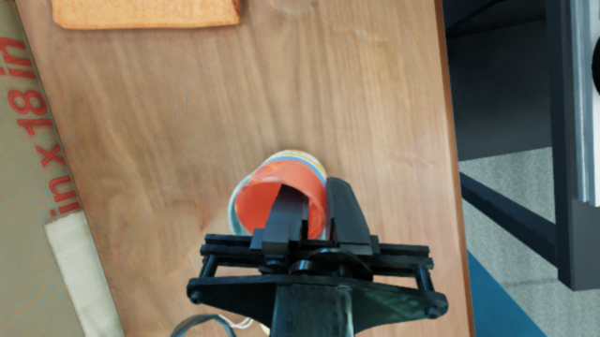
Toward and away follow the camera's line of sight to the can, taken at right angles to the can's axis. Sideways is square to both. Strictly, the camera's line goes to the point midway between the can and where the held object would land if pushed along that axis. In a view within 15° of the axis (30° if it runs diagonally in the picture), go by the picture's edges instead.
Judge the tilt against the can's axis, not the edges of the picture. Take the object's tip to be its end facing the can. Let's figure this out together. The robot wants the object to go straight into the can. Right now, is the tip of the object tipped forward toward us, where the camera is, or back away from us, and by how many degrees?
Forward toward us, 24.7 degrees.
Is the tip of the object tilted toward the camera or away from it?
toward
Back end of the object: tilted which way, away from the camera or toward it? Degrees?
Away from the camera, 24.7°
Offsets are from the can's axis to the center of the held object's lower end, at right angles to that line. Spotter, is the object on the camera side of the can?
Yes
